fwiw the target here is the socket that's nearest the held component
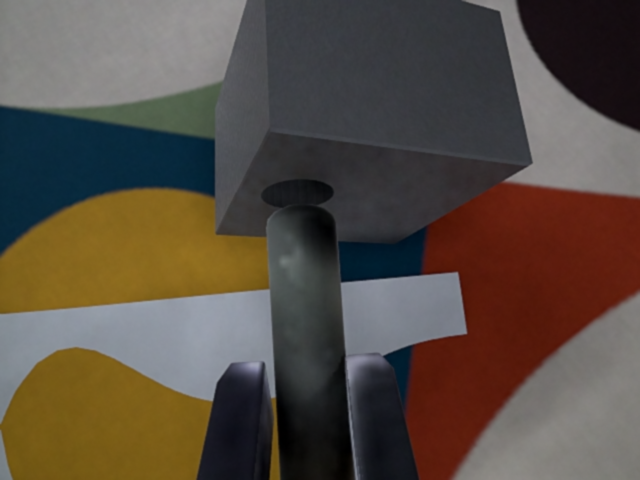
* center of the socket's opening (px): (297,195)
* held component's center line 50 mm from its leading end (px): (314,439)
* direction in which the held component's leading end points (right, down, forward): [-0.07, -0.99, 0.11]
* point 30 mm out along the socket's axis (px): (304,328)
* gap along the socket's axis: 3.1 mm
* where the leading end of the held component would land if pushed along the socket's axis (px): (299,191)
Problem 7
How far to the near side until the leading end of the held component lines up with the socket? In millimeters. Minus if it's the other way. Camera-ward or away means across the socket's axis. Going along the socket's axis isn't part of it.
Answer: -1.8
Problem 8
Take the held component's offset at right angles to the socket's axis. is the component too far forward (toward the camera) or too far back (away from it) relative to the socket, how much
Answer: too far forward, 1.8 mm
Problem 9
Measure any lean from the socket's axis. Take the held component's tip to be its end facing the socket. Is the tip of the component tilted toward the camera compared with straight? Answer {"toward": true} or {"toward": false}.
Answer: {"toward": true}
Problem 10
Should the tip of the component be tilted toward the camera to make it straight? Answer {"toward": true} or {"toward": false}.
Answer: {"toward": false}
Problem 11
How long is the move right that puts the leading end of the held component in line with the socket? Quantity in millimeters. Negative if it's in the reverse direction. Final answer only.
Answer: -0.4
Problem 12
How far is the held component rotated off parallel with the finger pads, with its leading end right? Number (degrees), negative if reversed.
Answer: +0.6
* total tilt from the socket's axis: 10.6 degrees
